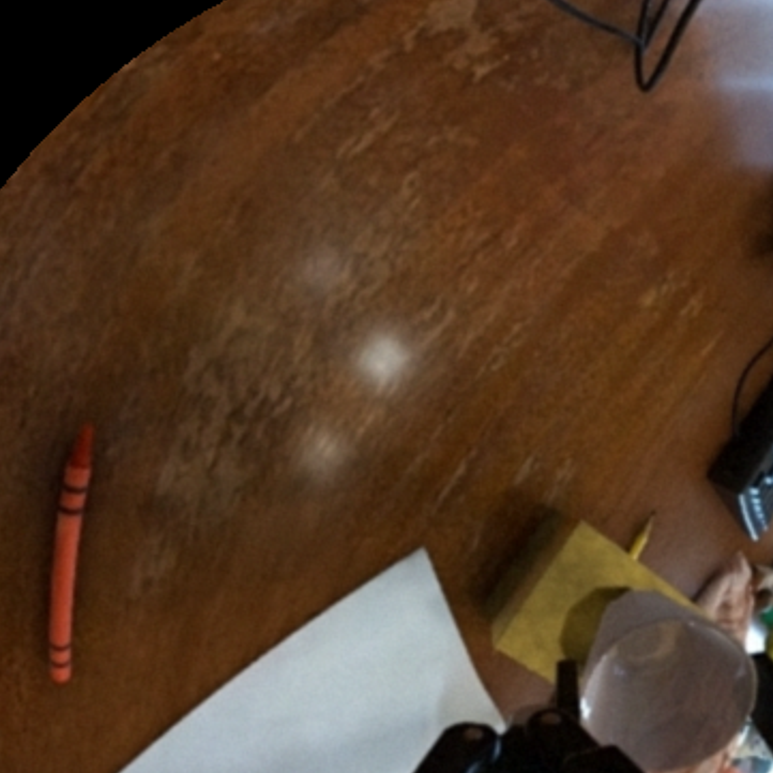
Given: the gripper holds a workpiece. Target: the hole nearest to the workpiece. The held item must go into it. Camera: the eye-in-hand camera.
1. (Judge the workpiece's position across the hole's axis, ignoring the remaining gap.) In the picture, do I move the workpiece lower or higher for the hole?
Move it lower in the picture.
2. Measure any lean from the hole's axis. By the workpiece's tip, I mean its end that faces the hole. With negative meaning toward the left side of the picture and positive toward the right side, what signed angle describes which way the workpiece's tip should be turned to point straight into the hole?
-8°
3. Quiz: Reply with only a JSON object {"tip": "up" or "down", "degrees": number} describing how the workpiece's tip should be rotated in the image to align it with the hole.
{"tip": "down", "degrees": 9}
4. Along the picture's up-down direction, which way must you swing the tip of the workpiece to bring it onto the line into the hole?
Downward
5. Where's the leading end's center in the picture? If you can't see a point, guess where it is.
[641, 627]
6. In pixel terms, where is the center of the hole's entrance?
[612, 637]
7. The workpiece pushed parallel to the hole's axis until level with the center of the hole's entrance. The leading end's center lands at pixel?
[630, 618]
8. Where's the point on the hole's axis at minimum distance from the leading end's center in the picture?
[621, 648]
